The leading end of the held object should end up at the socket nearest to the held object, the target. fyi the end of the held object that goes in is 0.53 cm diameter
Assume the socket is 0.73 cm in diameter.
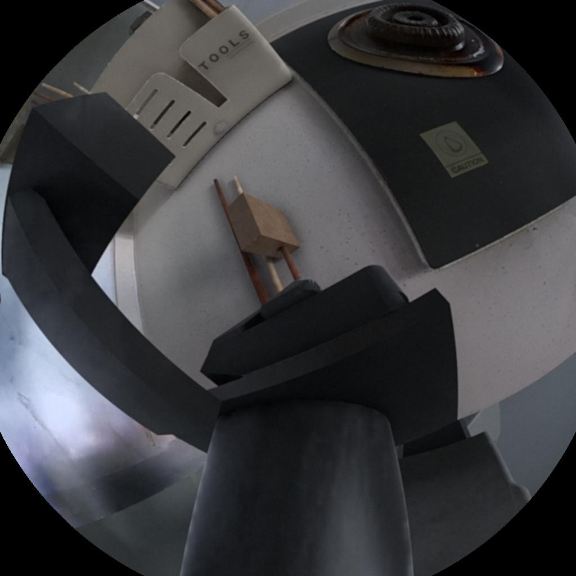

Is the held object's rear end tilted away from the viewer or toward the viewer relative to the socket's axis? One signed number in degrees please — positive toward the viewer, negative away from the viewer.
-1
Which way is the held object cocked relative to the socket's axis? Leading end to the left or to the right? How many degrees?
0°
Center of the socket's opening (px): [280, 248]
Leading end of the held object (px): [283, 247]
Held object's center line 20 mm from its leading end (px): [294, 271]
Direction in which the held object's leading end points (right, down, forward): [-0.40, -0.89, 0.24]
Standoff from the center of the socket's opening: 1 mm
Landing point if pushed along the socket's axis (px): [282, 246]
